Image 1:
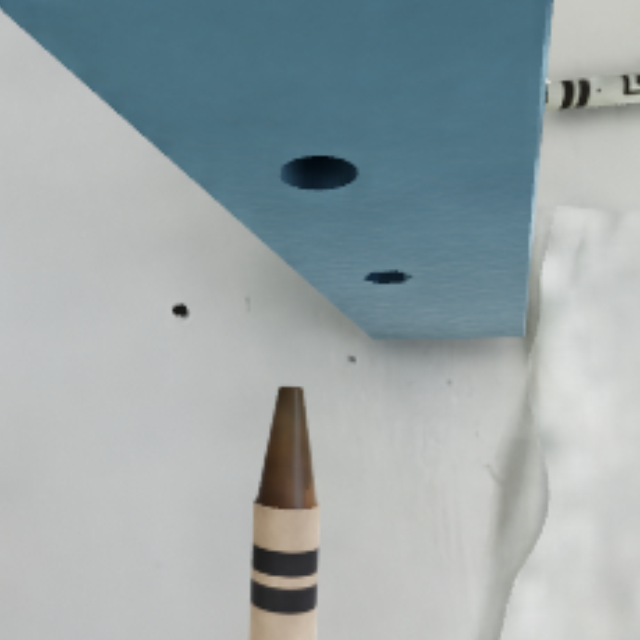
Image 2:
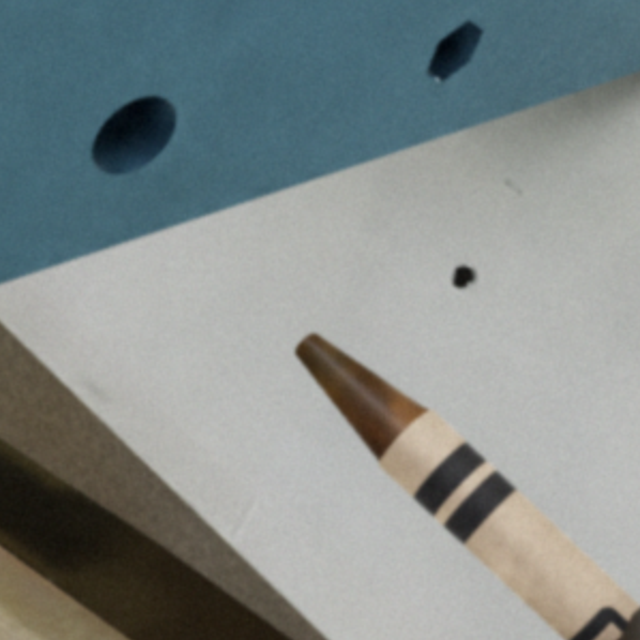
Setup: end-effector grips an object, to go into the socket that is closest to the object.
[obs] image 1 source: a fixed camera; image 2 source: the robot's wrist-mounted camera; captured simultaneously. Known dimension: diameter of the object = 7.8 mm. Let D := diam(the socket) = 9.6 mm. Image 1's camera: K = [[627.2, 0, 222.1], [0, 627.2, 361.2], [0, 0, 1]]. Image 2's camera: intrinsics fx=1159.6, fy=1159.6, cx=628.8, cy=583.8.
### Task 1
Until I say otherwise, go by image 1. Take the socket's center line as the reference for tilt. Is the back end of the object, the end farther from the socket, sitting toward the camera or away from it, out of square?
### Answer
Away from it
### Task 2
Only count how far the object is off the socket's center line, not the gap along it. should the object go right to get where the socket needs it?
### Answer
yes
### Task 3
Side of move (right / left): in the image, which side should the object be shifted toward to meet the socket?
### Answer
Right
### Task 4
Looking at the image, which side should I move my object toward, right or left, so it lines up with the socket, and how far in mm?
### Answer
Right, 2.2 mm
